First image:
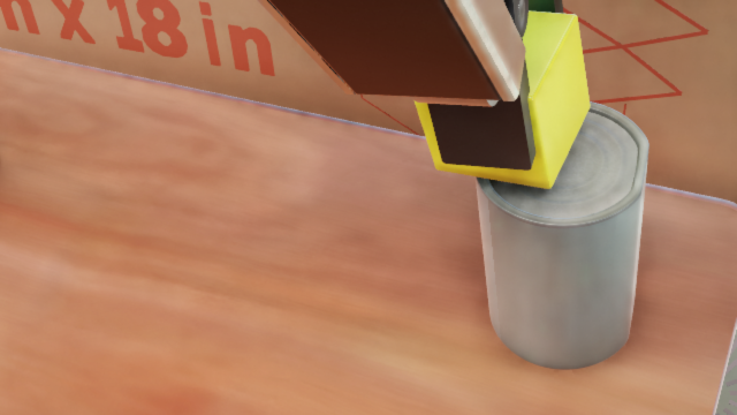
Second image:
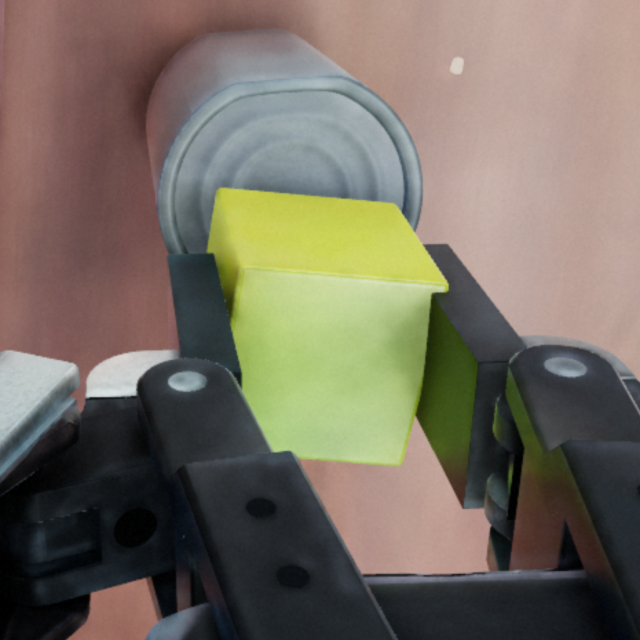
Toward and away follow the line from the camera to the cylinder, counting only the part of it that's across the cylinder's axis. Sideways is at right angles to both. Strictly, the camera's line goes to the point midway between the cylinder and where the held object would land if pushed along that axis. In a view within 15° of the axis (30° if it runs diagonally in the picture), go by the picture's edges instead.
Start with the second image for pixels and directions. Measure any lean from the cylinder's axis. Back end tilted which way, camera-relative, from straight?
Away from the camera.
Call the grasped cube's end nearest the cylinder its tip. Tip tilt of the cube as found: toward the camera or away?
As found, the tip is tilted 7° toward the camera.
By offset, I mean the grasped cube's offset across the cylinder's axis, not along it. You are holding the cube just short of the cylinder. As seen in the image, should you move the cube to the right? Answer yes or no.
Yes
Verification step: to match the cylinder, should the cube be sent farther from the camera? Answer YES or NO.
NO
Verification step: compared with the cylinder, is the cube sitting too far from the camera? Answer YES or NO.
YES
